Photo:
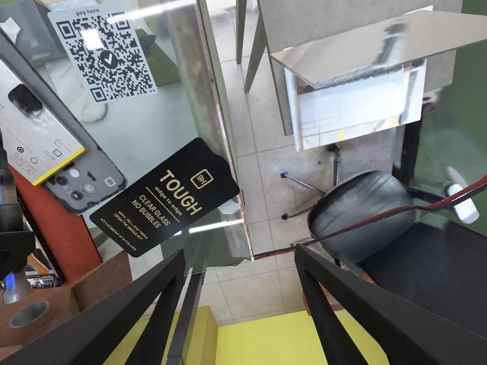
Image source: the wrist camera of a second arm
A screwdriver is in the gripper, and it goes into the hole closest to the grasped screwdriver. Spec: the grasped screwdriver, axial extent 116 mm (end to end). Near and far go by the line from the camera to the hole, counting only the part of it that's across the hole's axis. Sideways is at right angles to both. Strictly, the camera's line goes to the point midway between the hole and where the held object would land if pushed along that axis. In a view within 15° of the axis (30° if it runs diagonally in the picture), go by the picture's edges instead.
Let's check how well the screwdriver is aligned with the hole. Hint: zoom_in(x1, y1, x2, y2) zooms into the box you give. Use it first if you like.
zoom_in(0, 230, 110, 340)
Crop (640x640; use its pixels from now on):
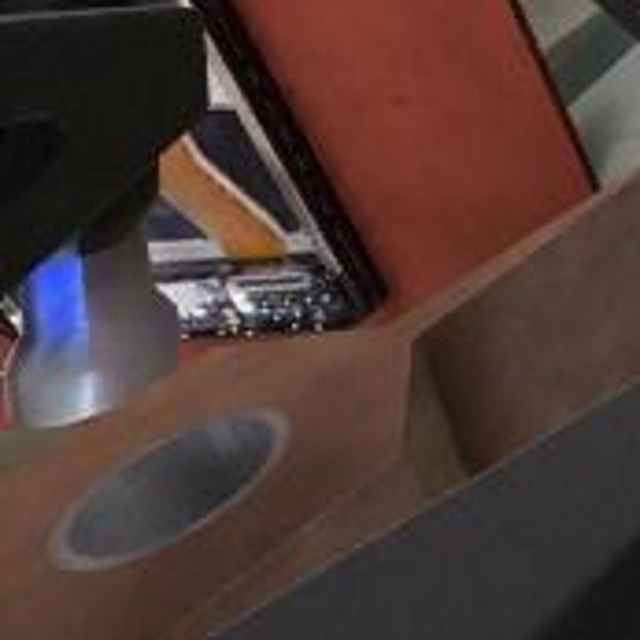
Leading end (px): [99, 386]
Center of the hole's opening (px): [176, 483]
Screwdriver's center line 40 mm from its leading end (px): [64, 78]
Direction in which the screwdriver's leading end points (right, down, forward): [-0.10, 0.99, 0.14]
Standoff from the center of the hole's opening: 0.021 m
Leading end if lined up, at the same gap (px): [116, 368]
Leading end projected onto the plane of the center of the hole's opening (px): [161, 503]

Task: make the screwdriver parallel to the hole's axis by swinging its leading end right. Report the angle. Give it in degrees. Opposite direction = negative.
+10

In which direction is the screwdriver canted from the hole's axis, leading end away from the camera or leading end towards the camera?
Towards

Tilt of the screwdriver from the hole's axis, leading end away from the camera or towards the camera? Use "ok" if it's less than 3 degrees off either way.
Towards
